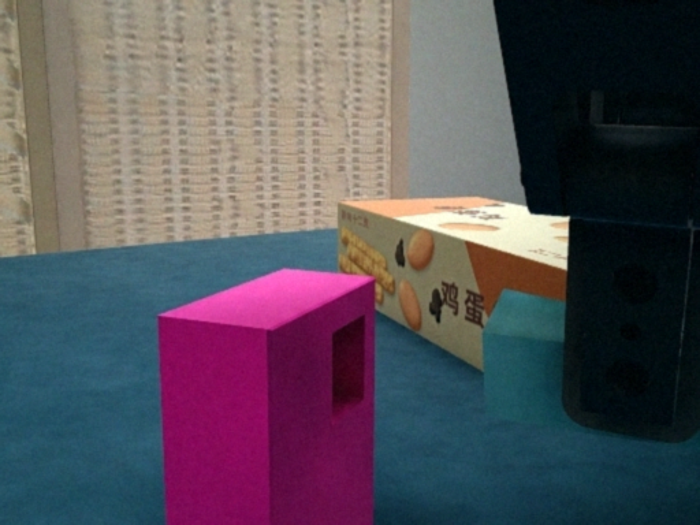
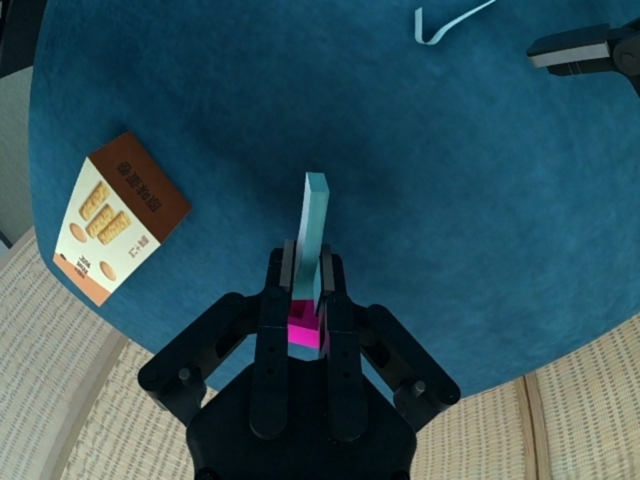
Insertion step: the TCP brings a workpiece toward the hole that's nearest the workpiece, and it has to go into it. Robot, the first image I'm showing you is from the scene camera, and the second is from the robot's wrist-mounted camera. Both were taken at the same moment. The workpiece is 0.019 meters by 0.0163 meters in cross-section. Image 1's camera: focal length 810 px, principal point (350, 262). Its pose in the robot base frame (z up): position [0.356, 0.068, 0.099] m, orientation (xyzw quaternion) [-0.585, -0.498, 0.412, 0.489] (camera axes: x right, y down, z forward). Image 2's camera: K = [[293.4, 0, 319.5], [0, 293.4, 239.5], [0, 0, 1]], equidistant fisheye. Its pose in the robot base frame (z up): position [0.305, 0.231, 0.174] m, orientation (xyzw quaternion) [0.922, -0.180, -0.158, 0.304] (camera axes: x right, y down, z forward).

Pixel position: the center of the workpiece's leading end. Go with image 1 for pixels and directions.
(494, 351)
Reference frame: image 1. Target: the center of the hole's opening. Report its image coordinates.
(349, 367)
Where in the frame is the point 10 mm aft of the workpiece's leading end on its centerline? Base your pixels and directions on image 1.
(547, 358)
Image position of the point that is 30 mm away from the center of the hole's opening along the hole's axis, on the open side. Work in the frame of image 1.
(486, 387)
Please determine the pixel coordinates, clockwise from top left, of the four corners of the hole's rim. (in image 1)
(332, 333), (364, 314), (364, 399), (332, 425)
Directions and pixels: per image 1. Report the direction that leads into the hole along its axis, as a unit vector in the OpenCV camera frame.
[-0.92, -0.08, 0.39]
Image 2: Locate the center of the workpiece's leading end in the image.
(299, 287)
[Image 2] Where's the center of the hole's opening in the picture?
(293, 306)
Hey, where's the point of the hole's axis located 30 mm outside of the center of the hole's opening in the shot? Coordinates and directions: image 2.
(296, 279)
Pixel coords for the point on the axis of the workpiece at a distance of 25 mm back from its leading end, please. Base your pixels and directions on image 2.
(302, 259)
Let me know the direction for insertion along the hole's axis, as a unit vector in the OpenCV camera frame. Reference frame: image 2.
[-0.13, 0.76, 0.64]
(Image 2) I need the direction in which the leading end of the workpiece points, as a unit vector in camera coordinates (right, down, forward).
[-0.14, 0.76, 0.63]
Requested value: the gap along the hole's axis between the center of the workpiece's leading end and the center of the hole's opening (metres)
0.0324
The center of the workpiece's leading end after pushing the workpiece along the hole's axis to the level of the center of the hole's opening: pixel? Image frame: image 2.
(295, 316)
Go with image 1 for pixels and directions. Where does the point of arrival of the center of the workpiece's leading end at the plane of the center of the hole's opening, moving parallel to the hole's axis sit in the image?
(341, 332)
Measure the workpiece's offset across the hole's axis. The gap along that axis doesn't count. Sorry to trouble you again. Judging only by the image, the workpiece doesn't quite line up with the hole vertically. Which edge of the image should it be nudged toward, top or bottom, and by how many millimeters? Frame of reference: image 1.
Bottom, 7.1 mm
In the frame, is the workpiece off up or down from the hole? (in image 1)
up
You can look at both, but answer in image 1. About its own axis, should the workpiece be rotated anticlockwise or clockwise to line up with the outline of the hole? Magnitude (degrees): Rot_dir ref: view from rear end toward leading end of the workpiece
18° clockwise
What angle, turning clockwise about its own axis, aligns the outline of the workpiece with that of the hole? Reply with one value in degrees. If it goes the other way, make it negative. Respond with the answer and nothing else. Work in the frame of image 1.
18
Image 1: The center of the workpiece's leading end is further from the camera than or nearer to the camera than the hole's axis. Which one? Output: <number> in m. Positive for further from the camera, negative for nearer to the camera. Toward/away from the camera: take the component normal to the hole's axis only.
-0.0065
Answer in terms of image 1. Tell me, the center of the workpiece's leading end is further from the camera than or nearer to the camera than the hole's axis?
nearer
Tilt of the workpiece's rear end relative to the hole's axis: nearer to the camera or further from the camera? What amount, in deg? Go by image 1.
0°
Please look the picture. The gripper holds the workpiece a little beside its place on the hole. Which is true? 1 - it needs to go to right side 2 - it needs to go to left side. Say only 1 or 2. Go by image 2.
2
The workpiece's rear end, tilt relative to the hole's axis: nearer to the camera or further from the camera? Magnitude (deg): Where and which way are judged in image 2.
1° further
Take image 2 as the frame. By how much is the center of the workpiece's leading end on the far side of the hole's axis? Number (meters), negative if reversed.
-0.0093
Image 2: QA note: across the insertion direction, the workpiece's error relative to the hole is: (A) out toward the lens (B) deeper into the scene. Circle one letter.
A
